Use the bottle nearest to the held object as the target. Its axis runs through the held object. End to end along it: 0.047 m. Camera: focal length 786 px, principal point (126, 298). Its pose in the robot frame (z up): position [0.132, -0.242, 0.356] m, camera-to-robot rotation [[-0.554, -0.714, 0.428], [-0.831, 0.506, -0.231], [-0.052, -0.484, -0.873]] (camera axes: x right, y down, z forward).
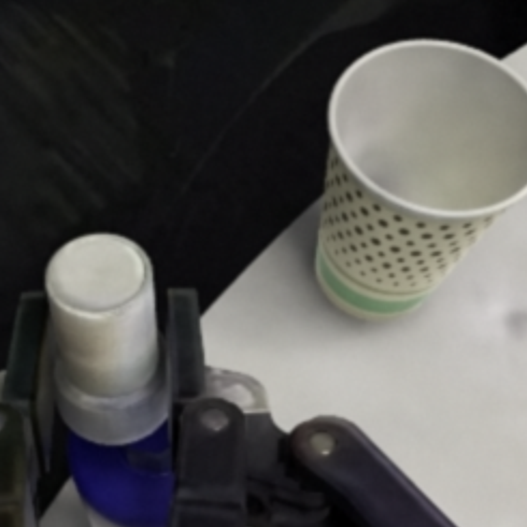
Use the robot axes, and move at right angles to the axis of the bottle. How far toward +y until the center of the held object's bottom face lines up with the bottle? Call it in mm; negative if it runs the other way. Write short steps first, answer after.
Move to the right ≈ 8.5 mm, along [-0.46, -0.89, 0.00]
Move further from the camera ≈ 0.3 mm, along [0.89, -0.46, 0.00]
y: 8.5 × -0.89 + 0.3 × -0.46 = -7.7 mm
Answer: -7.7
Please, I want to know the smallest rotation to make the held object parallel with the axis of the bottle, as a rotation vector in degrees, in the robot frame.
[-4, -7, 0]
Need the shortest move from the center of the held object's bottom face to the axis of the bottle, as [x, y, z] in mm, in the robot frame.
[-3.7, -7.7, 0.0]
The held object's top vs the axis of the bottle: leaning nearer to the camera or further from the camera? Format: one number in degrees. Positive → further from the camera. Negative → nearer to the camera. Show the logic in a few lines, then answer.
If it were straight, the held object would be seen about 23° from end-on
It's seen about 31° from end-on
Its top leans 31 - 23 = 8° further from the camera, so its lower end points nearer to the camera
Answer: 8
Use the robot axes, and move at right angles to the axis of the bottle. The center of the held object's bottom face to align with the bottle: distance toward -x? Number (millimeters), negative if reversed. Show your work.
Move to the right ≈ 8.5 mm, along [-0.46, -0.89, 0.00]
Move further from the camera ≈ 0.3 mm, along [0.89, -0.46, 0.00]
x: 8.5 × -0.46 + 0.3 × 0.89 = -3.6 mm
Answer: 3.6
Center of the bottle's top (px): (151, 418)
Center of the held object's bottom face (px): (115, 392)
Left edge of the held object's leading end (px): (56, 399)
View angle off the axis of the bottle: 20 degrees
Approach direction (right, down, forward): [0.05, 0.48, 0.87]
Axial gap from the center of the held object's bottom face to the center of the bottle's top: 21.6 mm
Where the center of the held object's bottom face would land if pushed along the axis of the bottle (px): (120, 422)
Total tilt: 8 degrees
